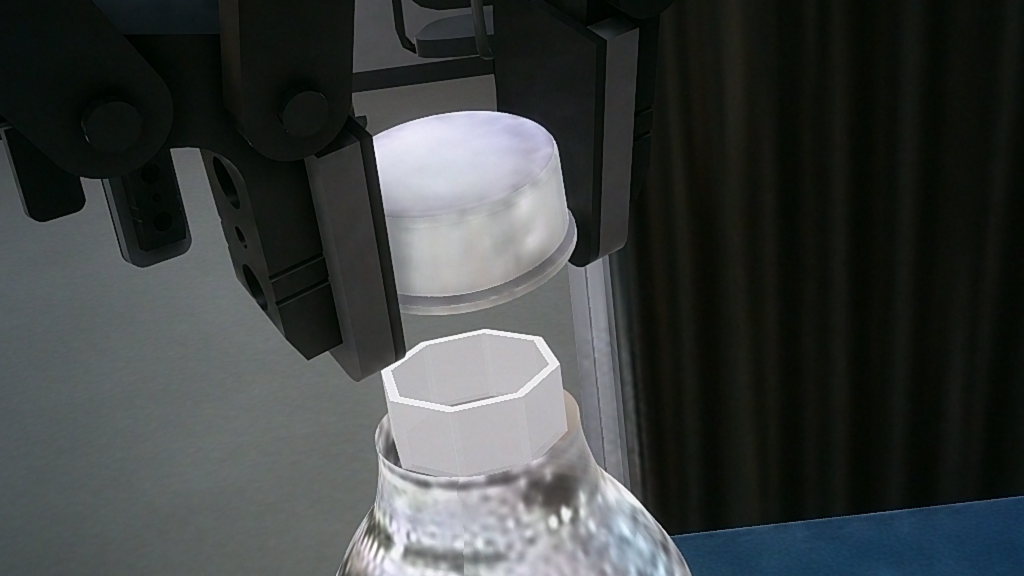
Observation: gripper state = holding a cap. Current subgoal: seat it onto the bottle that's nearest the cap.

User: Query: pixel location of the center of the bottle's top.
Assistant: (468, 367)
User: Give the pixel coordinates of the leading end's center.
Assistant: (462, 248)
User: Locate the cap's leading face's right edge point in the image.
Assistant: (575, 227)
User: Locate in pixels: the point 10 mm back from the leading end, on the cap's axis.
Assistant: (449, 184)
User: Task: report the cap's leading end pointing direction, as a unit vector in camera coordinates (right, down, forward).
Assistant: [0.15, 0.83, 0.54]
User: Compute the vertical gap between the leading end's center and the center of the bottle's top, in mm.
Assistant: 17.4
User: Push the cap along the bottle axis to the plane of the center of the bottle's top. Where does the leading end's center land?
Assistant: (479, 363)
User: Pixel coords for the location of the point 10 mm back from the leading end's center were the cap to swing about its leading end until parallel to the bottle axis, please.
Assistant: (451, 178)
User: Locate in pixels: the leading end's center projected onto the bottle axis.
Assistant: (450, 252)
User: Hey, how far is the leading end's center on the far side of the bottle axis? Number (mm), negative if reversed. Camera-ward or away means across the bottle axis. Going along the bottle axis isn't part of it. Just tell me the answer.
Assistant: 0.8
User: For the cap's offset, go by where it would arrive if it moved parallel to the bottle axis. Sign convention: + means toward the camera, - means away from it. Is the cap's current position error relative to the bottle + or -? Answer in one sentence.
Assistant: The error is -.
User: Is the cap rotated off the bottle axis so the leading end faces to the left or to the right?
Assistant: right
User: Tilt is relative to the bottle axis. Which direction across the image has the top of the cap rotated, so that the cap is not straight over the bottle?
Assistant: Left
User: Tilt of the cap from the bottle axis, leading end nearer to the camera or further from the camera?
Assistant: further
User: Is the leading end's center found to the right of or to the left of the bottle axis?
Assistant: right
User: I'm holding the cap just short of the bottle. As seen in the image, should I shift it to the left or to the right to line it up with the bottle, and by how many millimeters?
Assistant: To the left, 1.6 mm
